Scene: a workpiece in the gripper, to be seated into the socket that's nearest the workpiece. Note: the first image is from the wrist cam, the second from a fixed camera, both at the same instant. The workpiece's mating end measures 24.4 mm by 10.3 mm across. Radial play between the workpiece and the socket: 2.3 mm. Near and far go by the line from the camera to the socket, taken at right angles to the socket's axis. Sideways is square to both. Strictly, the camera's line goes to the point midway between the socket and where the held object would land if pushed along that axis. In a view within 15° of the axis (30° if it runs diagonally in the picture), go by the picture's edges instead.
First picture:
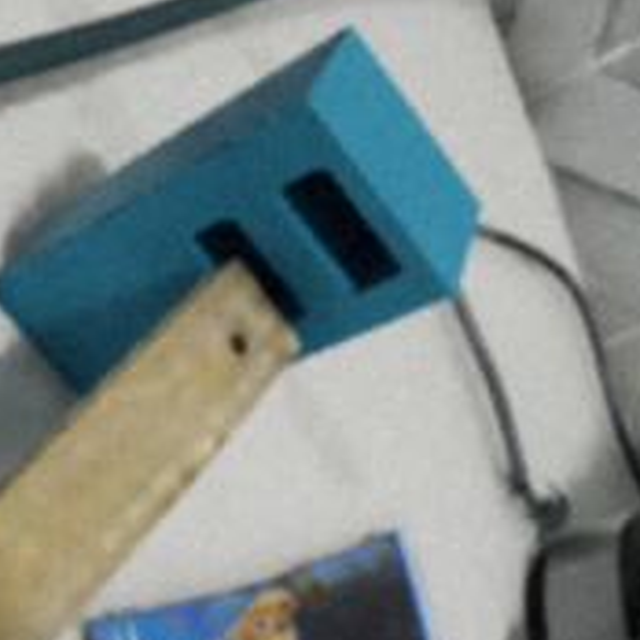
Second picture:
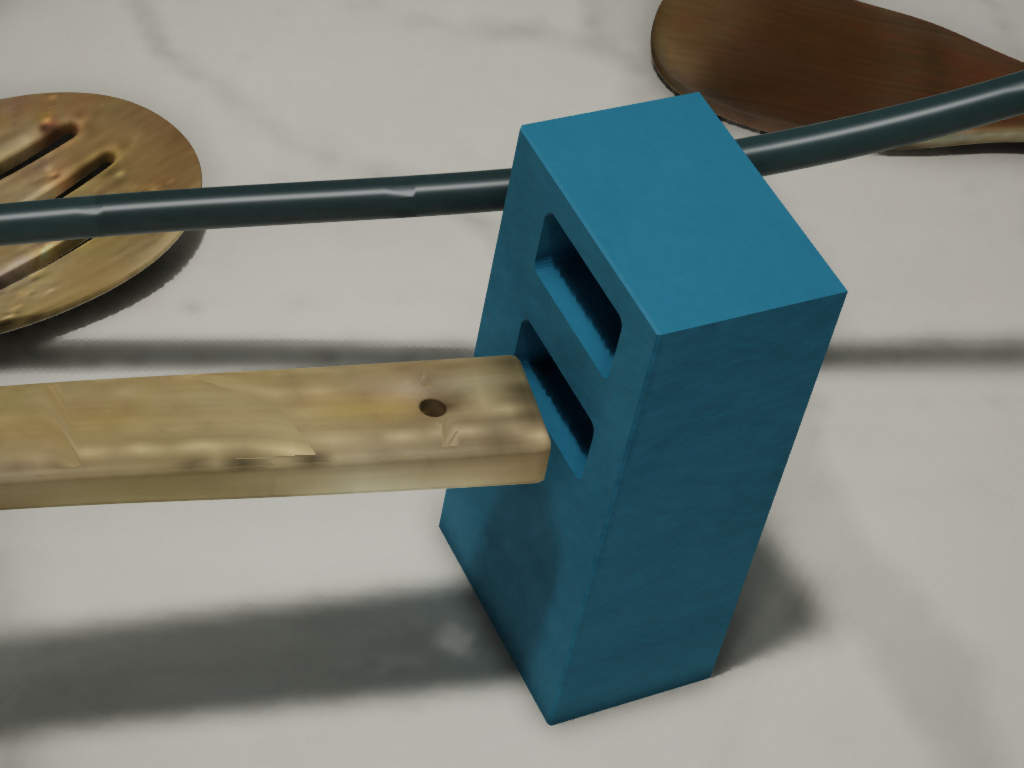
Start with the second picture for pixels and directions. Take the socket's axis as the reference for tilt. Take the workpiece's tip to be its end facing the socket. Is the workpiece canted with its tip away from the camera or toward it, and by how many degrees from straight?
Tip toward the camera, 6.4°
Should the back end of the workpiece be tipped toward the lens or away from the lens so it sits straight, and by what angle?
Toward the lens, 6.4°
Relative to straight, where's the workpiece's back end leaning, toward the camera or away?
It's leaning away from the camera.
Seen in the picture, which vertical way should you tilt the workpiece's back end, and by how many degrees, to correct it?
Down, 8.8°
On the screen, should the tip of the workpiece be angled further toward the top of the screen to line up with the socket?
Yes
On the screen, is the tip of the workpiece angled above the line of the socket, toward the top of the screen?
No
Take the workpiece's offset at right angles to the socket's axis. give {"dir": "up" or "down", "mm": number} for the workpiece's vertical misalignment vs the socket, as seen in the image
{"dir": "down", "mm": 2.6}
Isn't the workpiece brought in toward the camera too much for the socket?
Yes
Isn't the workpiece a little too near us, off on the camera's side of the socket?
Yes
